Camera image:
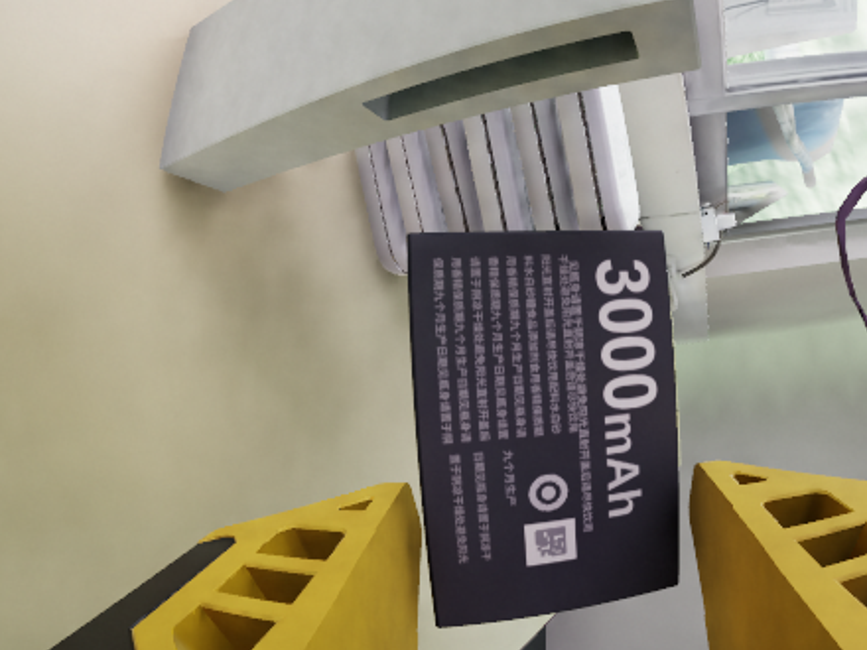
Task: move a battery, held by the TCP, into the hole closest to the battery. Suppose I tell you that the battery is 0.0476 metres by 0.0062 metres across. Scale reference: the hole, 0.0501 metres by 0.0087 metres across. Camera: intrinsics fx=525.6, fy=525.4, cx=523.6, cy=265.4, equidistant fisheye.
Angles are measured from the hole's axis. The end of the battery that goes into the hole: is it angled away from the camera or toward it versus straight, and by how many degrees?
Toward the camera, 3.8°
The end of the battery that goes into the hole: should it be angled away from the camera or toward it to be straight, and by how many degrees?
Away from the camera, 3.8°
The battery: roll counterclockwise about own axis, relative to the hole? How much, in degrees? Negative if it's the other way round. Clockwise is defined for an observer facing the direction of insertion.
-33.1
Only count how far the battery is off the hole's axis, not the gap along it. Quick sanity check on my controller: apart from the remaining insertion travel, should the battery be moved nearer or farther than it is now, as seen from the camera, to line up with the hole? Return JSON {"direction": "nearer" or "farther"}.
{"direction": "nearer"}
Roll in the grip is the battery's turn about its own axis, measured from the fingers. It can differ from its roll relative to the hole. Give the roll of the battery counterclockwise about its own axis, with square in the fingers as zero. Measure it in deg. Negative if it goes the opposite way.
-14.7
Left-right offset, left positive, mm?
-6.7 mm
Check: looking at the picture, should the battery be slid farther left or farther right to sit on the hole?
Farther left
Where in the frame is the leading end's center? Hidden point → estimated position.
(539, 232)
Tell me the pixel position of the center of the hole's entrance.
(492, 77)
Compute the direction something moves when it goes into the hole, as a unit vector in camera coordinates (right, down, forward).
[-0.06, -0.98, 0.20]
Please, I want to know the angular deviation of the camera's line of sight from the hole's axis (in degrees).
57.7
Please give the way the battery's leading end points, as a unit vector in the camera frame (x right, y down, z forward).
[-0.06, -0.99, 0.14]
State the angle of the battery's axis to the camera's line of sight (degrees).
78.7
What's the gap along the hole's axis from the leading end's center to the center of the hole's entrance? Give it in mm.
24.6 mm
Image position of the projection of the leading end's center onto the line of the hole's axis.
(498, 212)
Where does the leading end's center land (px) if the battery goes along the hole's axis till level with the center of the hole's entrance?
(531, 112)
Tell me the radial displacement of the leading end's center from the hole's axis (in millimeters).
15.2
